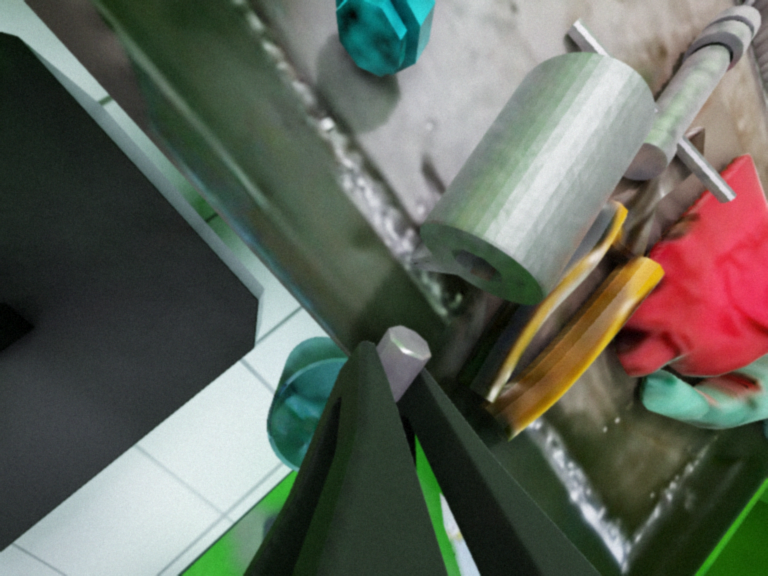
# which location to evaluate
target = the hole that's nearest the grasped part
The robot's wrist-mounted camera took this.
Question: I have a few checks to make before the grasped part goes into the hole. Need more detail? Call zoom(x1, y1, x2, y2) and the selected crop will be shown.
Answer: zoom(350, 210, 580, 440)
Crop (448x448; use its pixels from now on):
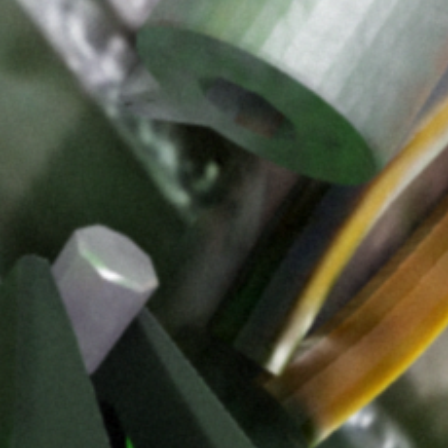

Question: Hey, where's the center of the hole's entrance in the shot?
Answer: [246, 109]

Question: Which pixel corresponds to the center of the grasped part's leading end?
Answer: [119, 253]

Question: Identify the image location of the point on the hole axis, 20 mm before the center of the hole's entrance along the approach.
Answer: [160, 238]

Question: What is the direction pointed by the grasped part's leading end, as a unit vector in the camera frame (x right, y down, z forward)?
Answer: [0.48, -0.80, -0.35]

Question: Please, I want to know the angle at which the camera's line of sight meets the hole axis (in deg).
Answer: 72

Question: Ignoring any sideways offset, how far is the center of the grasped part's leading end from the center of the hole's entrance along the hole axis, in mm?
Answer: 24.5 mm

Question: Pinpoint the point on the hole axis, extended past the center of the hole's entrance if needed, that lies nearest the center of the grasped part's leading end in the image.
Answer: [140, 268]

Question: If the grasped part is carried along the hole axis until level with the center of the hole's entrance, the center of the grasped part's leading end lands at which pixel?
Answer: [225, 95]

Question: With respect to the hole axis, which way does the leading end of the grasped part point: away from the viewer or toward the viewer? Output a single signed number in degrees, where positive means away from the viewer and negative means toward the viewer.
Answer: -26

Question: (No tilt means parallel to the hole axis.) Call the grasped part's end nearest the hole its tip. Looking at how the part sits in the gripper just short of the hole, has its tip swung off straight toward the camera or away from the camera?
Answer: Its tip has swung 26° toward the camera.

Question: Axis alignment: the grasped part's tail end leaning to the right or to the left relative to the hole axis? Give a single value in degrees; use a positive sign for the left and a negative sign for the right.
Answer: 1
